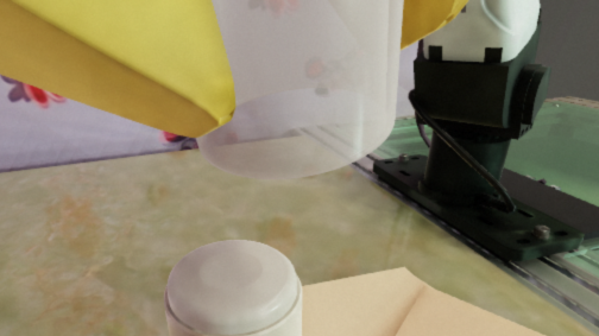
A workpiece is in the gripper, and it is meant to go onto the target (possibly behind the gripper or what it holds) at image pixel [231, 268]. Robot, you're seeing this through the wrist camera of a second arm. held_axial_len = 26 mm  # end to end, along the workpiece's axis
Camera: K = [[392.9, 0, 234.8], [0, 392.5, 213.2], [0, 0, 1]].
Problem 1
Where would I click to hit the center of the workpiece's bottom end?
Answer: (291, 125)

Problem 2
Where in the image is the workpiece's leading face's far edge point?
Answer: (283, 89)

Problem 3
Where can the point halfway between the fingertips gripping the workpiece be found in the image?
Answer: (317, 76)

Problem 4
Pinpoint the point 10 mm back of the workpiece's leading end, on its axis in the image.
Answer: (283, 48)

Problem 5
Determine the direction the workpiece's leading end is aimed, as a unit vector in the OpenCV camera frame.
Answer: [0.19, 0.77, 0.61]

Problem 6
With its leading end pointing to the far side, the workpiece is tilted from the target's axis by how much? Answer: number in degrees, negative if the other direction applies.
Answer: 11

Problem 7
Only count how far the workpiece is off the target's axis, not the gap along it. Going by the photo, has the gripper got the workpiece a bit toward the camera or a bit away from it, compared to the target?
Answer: A bit away from the camera, 1.0 mm.

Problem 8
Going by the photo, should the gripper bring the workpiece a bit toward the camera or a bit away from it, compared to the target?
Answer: A bit toward the camera, 1.0 mm.

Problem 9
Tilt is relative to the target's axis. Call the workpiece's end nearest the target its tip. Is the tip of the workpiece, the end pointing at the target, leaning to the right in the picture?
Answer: Yes

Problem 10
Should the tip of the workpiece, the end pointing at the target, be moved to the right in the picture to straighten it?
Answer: No
